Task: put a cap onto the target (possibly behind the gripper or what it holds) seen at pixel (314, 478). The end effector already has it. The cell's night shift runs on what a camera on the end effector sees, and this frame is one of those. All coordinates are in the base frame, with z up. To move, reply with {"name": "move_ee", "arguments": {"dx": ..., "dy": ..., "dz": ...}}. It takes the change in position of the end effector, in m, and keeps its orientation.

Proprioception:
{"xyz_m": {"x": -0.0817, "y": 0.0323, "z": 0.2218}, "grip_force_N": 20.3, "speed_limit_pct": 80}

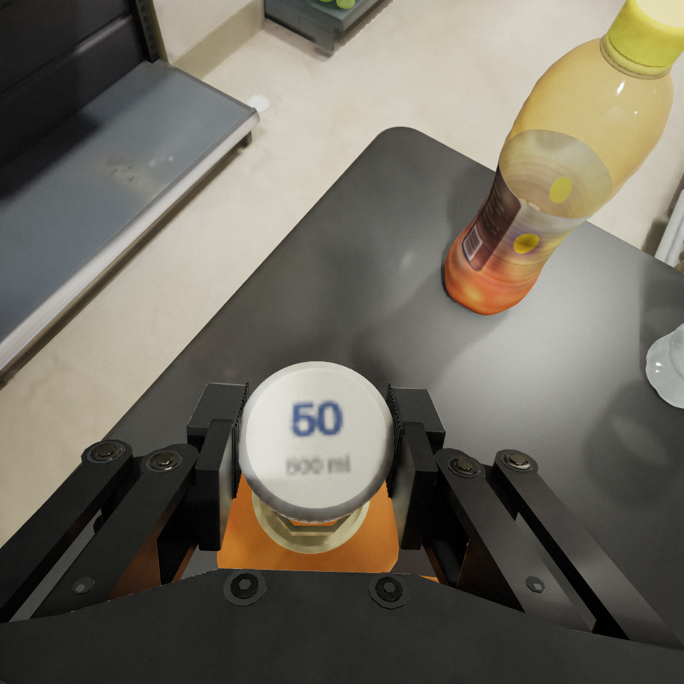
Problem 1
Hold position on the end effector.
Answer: {"name": "move_ee", "arguments": {"dx": 0.0000, "dy": 0.0000, "dz": 0.0000}}
